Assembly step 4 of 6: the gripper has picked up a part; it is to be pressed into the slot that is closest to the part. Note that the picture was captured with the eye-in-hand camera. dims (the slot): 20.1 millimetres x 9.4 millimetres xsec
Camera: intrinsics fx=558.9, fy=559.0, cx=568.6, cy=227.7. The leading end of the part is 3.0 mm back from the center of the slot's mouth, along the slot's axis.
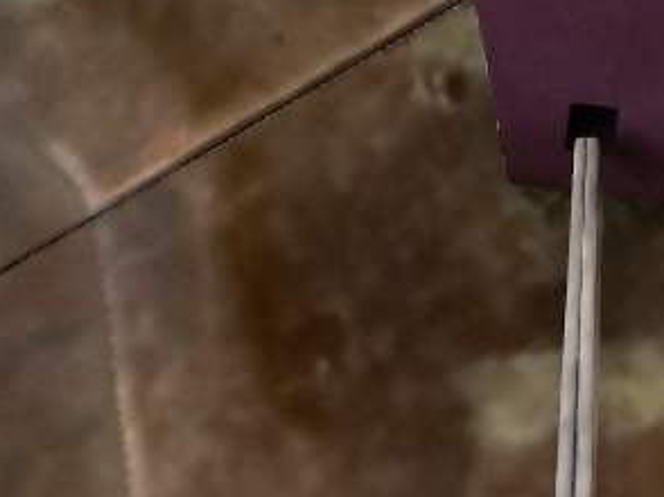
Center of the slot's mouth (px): (593, 132)
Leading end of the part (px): (590, 153)
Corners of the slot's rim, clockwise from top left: (569, 101), (628, 109), (613, 156), (564, 150)
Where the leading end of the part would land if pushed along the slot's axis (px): (591, 138)
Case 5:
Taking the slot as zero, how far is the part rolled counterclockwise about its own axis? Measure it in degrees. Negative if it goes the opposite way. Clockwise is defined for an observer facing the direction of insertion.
9
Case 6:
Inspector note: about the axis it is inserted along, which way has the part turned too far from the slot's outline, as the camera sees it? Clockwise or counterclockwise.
counterclockwise
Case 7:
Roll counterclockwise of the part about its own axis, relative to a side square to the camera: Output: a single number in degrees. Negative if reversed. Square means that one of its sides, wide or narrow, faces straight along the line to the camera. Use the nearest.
5
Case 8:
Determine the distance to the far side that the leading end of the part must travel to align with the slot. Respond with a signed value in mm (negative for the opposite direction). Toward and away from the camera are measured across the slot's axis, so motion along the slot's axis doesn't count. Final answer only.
-3
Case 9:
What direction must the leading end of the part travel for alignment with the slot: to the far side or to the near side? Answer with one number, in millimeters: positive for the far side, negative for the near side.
-3
